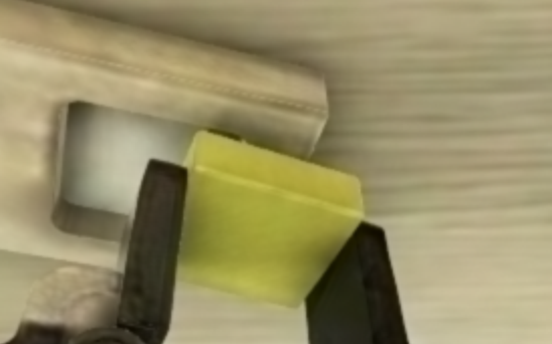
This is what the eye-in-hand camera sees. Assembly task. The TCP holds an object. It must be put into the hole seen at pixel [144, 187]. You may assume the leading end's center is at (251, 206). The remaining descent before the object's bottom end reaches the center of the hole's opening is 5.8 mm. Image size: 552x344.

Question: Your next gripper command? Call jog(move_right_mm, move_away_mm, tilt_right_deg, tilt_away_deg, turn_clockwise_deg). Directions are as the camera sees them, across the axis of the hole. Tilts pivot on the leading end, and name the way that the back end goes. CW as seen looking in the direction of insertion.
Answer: jog(-21.5, 2.9, 0, 0, -6)

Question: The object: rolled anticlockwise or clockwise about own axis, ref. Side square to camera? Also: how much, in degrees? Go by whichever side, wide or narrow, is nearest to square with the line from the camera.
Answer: 22 degrees clockwise
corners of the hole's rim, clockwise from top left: (60, 95), (253, 137), (210, 260), (49, 231)
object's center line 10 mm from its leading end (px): (252, 244)
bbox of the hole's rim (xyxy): [49, 95, 253, 260]
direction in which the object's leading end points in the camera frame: [0.01, -0.72, 0.70]
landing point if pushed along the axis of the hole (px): (251, 186)
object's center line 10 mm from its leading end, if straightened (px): (252, 244)
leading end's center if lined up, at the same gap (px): (141, 207)
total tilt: 0 degrees
